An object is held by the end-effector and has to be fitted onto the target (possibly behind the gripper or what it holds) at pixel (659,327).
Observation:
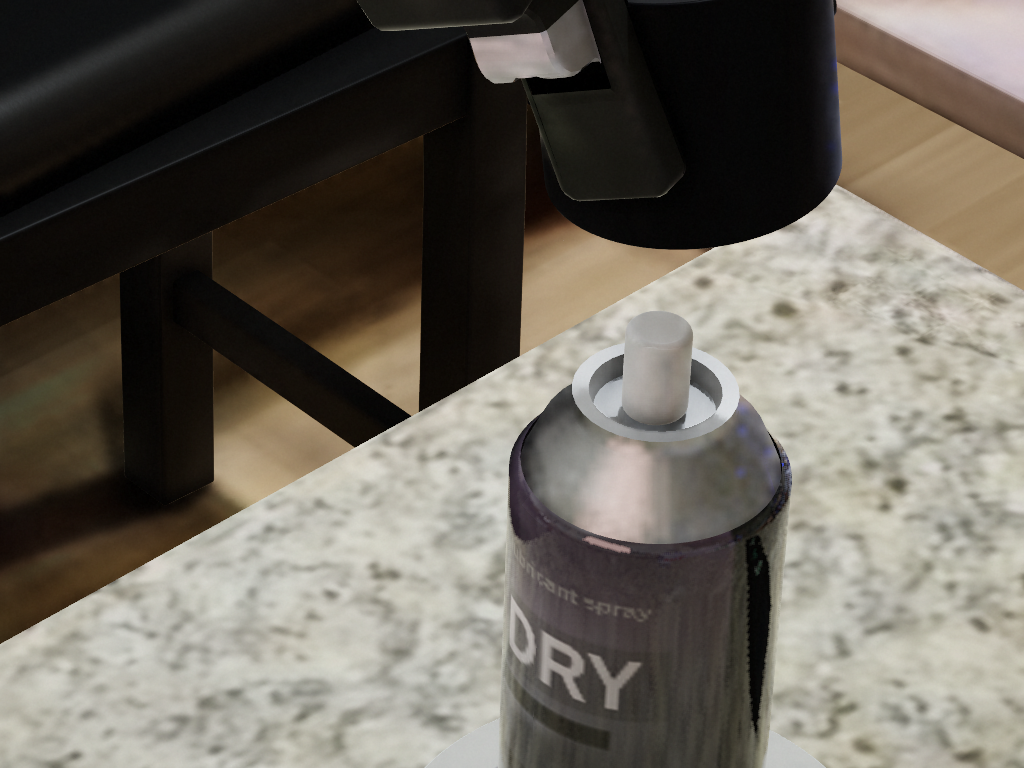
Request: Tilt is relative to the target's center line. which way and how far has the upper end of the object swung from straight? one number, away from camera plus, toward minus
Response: +2°
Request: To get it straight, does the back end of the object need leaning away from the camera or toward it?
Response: Toward the camera
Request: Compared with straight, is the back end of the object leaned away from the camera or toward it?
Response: Away from the camera
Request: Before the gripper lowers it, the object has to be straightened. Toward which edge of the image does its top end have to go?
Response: Right
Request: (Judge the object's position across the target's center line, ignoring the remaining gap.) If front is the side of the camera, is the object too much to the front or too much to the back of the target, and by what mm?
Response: Too much to the back, 3 mm.
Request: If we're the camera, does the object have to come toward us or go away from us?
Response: toward us
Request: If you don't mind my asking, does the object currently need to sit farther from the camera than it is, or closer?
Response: closer
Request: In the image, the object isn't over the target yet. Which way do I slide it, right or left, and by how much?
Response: Left, 4 mm
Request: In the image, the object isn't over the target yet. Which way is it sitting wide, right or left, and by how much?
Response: Right, 4 mm
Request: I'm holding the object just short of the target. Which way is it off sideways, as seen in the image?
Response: Right.
